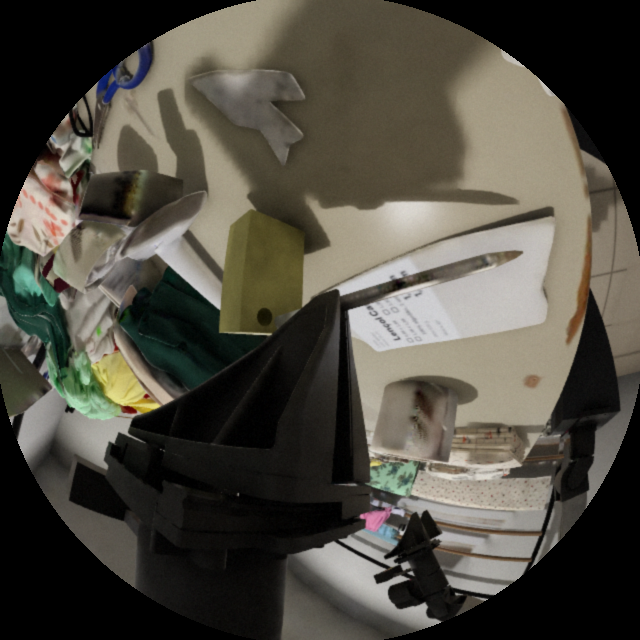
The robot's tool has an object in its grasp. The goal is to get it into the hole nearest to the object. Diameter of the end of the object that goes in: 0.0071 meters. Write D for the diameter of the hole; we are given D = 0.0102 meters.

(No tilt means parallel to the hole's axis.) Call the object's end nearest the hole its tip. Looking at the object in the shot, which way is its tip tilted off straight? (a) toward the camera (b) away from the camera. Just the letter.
a
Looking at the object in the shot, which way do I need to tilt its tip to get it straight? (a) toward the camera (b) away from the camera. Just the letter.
b
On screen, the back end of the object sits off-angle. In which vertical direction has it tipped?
Up
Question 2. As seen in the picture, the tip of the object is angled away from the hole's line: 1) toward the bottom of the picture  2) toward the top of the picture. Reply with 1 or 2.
1
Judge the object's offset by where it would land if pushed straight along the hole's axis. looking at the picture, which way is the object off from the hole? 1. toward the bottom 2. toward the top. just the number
1
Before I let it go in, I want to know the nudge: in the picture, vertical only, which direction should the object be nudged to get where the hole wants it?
Up
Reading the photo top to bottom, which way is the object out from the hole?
Toward the bottom
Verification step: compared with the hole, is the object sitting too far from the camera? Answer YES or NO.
YES
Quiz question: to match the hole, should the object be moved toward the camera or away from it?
Toward it
